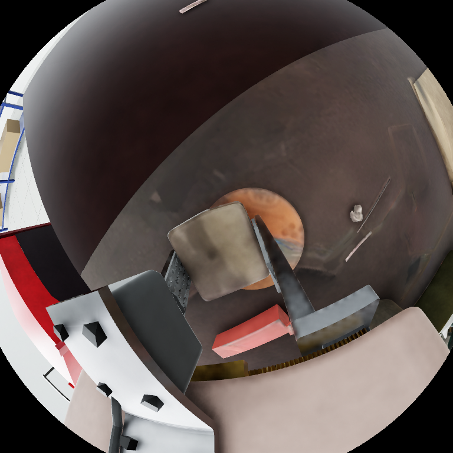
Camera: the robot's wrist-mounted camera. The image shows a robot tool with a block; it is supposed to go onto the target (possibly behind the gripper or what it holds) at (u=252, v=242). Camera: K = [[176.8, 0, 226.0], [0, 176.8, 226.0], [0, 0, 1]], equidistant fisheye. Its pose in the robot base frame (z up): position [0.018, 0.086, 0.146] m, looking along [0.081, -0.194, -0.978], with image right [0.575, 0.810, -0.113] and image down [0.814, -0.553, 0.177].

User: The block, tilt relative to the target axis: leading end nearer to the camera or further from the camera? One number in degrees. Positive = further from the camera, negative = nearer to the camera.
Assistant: 0
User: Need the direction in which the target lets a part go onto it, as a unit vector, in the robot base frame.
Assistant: [0.00, 0.00, -1.00]
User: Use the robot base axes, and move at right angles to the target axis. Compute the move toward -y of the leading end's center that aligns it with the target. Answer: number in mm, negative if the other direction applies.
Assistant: -20.6
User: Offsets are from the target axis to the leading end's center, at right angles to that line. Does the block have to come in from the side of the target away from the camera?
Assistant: Yes
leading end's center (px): (220, 249)
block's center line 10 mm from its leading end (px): (218, 254)
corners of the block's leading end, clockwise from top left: (169, 228), (237, 194), (271, 269), (206, 294)
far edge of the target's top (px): (241, 289)
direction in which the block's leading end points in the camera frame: [0.11, -0.18, 0.98]
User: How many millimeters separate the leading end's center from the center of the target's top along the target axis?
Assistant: Unclear from this far: probably 15 to 31 mm. A closer look would help.
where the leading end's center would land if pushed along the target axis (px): (223, 243)
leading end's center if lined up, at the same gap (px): (252, 248)
